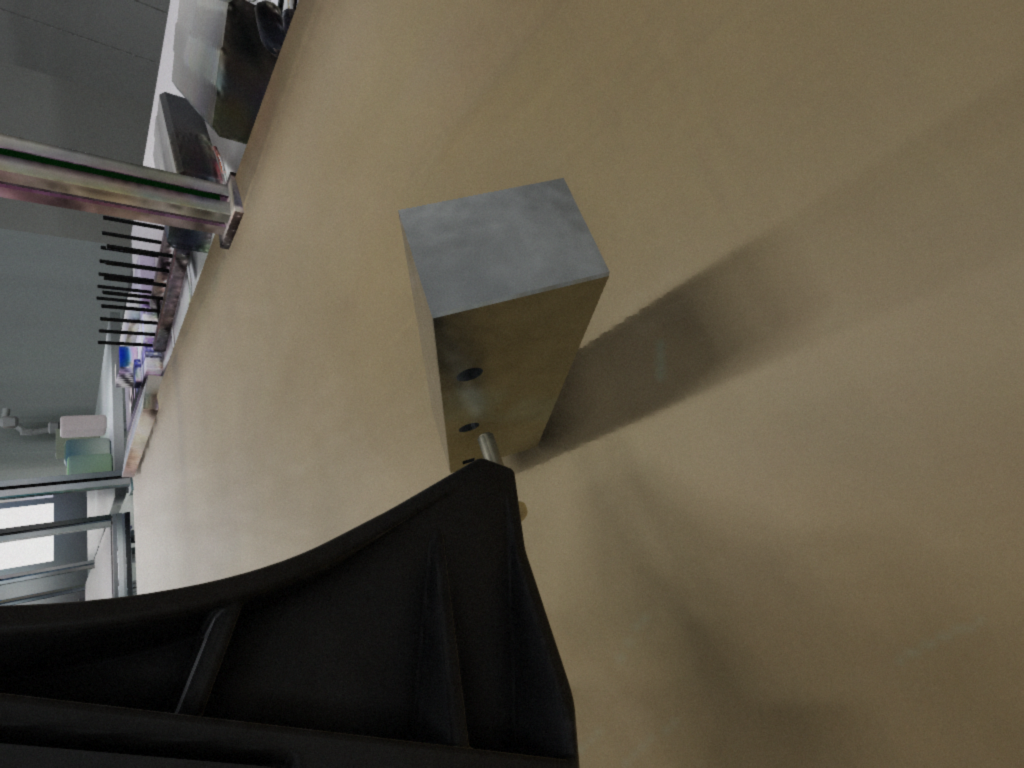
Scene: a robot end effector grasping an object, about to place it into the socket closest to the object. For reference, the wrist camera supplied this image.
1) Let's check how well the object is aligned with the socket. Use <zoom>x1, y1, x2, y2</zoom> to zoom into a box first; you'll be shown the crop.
<zoom>430, 390, 530, 490</zoom>
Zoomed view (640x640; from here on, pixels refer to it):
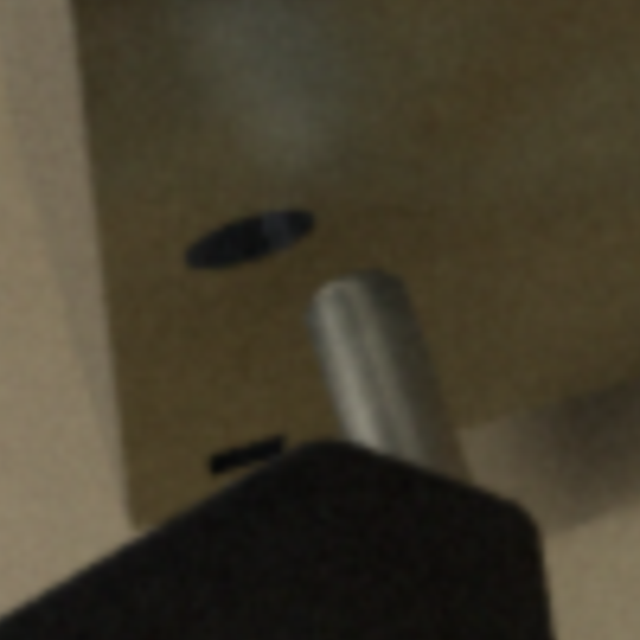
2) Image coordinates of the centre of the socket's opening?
(249, 239)
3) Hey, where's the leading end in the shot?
(351, 292)
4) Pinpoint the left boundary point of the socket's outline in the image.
(183, 261)
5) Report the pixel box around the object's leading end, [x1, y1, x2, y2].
[300, 263, 403, 321]
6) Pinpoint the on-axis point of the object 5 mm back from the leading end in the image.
(381, 379)
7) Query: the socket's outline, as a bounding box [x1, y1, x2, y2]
[183, 209, 315, 269]
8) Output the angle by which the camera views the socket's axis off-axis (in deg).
72
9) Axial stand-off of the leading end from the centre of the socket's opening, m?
0.0045 m
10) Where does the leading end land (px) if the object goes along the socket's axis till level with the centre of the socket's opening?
(325, 211)
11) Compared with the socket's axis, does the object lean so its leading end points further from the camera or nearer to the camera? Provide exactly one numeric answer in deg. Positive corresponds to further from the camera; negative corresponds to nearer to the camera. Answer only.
10
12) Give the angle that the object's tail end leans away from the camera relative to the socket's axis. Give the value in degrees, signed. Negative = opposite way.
-10
